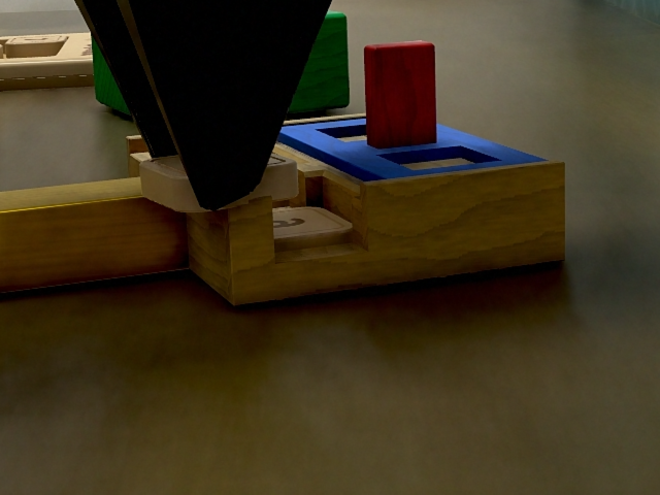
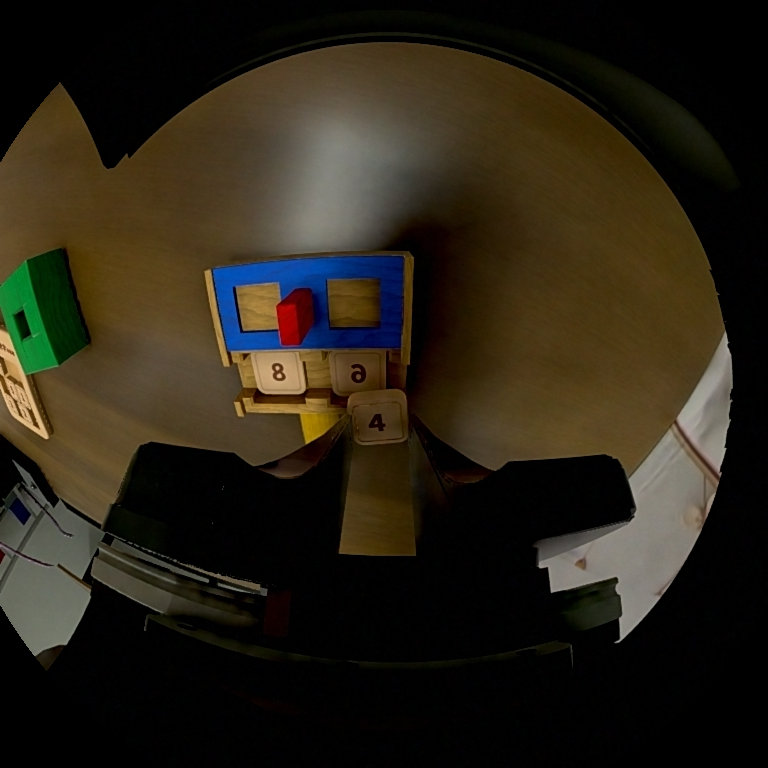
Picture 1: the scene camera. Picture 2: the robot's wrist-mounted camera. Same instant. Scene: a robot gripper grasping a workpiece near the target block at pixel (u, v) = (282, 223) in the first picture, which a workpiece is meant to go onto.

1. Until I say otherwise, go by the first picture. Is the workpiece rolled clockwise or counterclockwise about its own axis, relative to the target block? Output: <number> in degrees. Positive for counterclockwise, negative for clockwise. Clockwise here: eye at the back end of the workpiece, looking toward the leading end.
7

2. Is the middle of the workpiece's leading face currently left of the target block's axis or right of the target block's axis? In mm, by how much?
13.3 mm left

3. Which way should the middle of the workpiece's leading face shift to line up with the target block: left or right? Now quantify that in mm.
13.3 mm right

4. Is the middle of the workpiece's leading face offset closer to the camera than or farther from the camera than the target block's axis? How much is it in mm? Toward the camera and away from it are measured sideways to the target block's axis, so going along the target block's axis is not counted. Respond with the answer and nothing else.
15.1 mm closer

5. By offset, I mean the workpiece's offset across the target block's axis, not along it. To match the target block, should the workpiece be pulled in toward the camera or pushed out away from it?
Pushed out

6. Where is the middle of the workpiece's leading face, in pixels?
(219, 195)

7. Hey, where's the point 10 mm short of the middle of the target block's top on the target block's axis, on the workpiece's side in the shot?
(280, 179)

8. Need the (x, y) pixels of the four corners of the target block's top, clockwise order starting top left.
(203, 217), (319, 204), (364, 228), (241, 243)

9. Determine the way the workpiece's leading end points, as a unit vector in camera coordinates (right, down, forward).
[0.04, 0.97, 0.23]

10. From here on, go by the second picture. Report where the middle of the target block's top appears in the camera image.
(358, 373)

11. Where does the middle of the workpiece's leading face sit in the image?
(379, 413)

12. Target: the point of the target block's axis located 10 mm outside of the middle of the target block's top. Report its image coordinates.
(356, 383)

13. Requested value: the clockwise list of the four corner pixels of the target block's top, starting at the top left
(327, 347), (386, 347), (386, 397), (332, 397)

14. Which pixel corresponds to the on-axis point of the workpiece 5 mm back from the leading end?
(378, 419)

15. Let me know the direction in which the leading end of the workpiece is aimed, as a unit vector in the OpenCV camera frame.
[0.01, -0.52, 0.86]

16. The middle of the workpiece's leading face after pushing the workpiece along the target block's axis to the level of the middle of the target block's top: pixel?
(379, 402)

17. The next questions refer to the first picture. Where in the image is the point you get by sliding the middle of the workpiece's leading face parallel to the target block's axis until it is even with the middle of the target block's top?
(222, 241)
